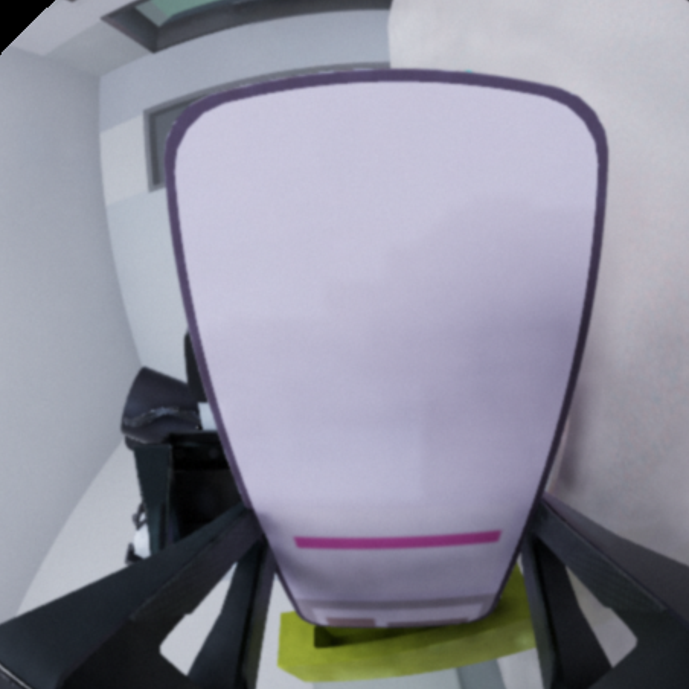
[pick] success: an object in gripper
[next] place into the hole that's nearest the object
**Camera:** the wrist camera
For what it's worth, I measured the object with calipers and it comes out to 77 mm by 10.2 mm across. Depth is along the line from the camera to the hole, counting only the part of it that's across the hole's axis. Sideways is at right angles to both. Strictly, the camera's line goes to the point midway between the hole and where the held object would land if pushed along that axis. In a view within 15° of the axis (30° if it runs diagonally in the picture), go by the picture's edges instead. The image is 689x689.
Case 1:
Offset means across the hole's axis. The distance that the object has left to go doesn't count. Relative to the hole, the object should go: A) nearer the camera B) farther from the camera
B
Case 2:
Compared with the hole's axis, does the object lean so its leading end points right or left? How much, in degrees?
13° left
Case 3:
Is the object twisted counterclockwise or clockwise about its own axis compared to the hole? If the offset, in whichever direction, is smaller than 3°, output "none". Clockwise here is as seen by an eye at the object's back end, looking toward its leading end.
clockwise
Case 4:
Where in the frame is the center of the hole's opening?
(399, 622)
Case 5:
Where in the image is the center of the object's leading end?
(395, 618)
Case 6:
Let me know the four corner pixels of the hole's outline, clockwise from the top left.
(314, 622), (487, 584), (495, 611), (313, 649)
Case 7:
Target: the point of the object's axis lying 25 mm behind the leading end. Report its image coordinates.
(395, 591)
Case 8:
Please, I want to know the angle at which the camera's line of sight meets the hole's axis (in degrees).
26
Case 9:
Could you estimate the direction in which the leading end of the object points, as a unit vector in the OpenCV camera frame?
[0.02, 0.86, 0.52]
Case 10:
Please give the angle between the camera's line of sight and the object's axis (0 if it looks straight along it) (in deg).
24
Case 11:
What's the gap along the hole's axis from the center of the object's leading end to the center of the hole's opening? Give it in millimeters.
8.2 mm
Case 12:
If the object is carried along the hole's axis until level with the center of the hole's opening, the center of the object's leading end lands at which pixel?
(400, 625)
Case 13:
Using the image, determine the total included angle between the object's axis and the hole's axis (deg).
14
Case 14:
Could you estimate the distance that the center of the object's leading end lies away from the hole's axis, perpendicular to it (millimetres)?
1.7
